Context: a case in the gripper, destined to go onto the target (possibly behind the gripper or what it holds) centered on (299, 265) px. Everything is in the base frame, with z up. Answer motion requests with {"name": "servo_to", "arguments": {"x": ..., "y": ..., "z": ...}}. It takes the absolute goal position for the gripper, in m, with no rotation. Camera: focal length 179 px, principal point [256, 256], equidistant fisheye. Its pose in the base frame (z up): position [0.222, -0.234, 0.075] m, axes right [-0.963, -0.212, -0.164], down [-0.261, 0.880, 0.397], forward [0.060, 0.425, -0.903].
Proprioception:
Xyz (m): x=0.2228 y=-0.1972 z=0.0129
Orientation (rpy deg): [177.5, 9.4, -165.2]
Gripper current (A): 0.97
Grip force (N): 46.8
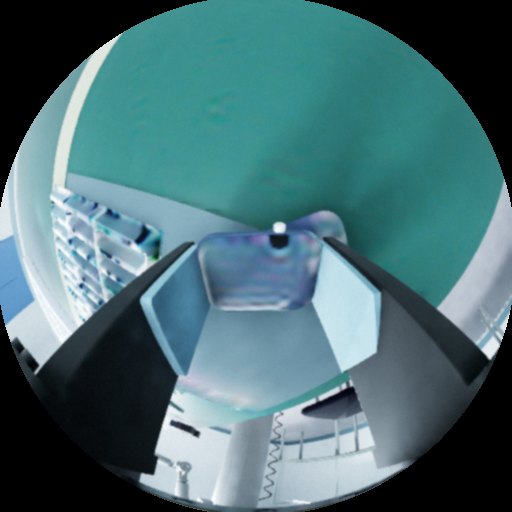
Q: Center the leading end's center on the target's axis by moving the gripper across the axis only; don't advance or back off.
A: {"name": "servo_to", "arguments": {"x": 0.2068, "y": -0.1988, "z": 0.0129}}
